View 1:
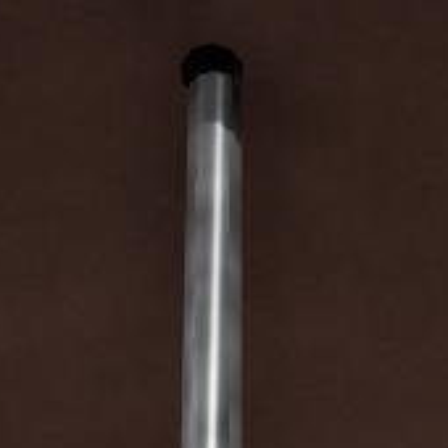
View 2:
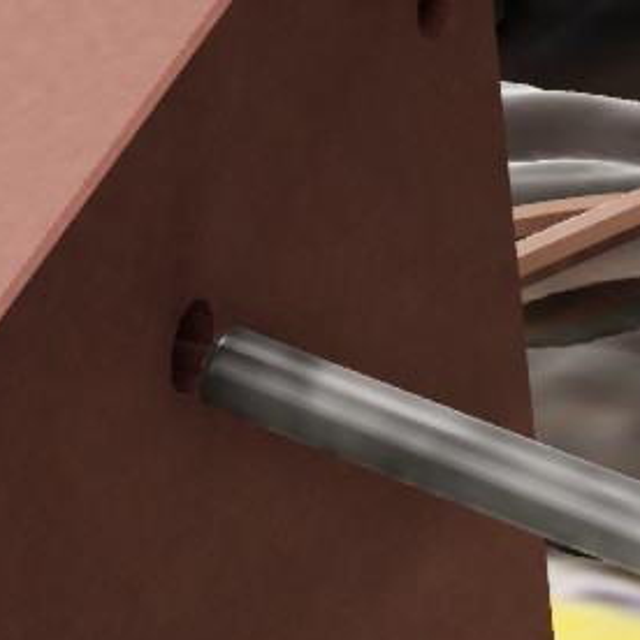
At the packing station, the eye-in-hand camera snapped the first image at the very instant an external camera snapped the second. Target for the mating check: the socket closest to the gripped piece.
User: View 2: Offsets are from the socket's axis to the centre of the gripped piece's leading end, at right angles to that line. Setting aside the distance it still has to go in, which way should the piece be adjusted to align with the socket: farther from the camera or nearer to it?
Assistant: Nearer
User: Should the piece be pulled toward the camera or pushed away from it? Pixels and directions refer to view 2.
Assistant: pulled
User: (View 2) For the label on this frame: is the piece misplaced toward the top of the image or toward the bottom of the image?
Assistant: Bottom
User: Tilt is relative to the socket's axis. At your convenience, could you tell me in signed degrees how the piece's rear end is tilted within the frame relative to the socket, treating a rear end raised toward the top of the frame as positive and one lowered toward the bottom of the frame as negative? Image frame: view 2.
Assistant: -9.1°
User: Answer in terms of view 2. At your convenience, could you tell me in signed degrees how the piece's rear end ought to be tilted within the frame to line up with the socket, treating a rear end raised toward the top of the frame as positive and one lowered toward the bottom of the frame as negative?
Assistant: +9.1°
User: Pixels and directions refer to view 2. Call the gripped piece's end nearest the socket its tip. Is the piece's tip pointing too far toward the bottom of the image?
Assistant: No
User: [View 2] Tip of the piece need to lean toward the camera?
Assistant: No
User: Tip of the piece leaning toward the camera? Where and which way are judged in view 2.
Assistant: Yes
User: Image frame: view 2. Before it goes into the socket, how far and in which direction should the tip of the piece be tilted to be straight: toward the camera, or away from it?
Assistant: 6.7° away from the camera
